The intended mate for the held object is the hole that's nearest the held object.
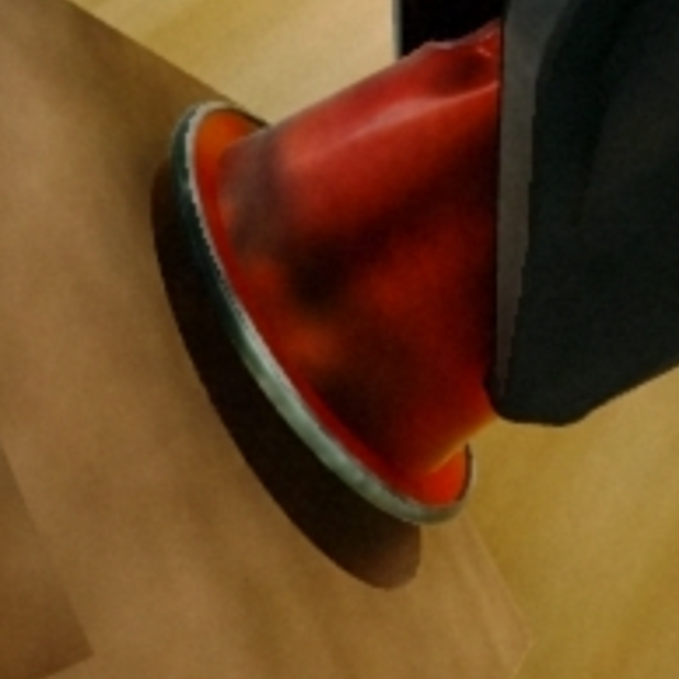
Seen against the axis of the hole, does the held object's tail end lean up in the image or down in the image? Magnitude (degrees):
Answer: up, 3.7°
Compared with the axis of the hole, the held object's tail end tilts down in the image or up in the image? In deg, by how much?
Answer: up, 3.7°
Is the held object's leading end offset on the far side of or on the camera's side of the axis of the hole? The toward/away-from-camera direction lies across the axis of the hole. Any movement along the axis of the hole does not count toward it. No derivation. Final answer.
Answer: camera's side
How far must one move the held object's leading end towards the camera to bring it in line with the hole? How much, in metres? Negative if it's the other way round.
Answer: -0.002
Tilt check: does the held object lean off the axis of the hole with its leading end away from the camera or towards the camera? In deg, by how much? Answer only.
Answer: away, 4.3°
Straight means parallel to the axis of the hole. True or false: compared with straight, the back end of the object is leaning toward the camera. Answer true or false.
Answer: true
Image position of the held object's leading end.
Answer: (324, 312)
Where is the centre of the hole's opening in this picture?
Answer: (297, 364)
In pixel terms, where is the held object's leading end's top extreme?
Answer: (203, 109)
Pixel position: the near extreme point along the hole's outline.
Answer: (217, 413)
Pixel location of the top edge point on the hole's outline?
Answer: (186, 149)
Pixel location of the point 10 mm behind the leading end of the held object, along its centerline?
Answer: (431, 244)
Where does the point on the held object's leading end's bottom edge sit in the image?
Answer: (453, 514)
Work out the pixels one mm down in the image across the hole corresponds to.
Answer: 12.6
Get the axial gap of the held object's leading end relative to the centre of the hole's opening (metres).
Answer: 0.005 m
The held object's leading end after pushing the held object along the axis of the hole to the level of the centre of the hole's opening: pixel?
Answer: (275, 339)
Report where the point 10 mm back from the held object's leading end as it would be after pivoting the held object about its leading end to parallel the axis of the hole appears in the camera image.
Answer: (437, 251)
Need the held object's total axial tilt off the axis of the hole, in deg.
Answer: 5.6°
